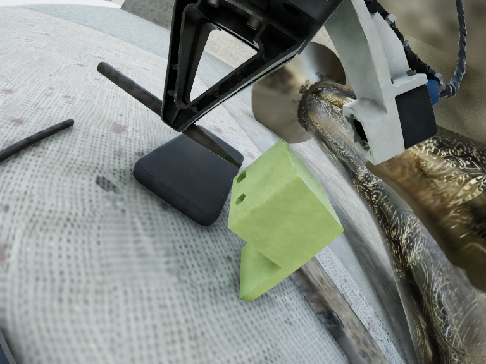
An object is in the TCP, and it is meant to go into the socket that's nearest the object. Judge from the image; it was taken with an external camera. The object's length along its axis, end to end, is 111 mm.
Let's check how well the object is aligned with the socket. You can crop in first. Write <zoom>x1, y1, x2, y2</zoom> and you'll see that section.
<zoom>180, 110, 280, 210</zoom>
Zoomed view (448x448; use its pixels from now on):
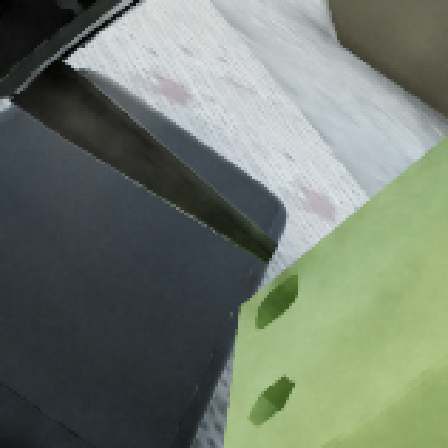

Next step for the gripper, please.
Swing the object's back end 7° toward the top of the picture and 12° toward the viewer, pivoting on its leading end. Move the object 4 mm toward the bottom of the picture and 4 mm toward the viewer. Then push it straight in.

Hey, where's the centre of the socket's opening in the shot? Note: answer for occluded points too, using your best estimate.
x=277, y=301

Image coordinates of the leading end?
x=272, y=253

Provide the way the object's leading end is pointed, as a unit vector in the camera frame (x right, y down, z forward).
[0.80, 0.58, 0.14]

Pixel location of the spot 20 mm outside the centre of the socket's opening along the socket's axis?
x=158, y=189

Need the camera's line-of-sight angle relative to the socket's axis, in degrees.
71°

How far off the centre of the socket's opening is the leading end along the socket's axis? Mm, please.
3 mm

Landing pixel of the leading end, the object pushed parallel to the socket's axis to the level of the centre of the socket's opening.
x=291, y=272

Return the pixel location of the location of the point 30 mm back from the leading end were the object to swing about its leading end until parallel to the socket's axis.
x=95, y=84
